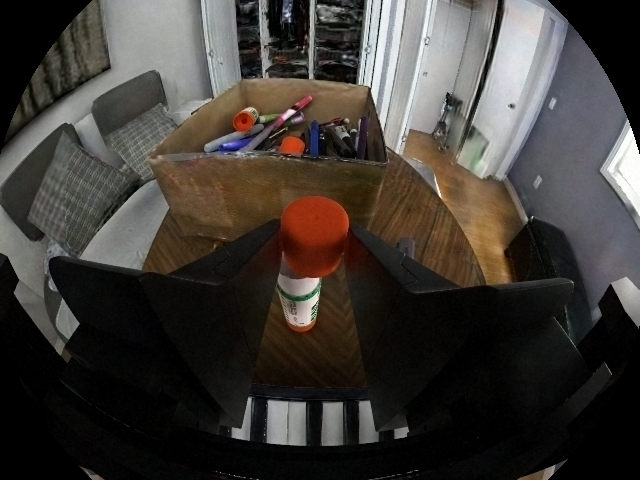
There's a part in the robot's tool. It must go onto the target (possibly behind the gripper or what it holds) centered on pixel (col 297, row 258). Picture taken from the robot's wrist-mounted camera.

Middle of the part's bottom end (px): (312, 252)
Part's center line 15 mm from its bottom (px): (314, 231)
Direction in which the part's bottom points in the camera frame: [-0.06, 0.60, 0.80]
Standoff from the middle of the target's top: 8 mm
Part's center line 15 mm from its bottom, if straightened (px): (313, 231)
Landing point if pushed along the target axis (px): (312, 261)
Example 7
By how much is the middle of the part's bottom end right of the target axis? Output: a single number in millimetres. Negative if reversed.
7
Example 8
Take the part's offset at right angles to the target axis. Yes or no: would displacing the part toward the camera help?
No
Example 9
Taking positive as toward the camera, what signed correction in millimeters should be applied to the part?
-2 mm
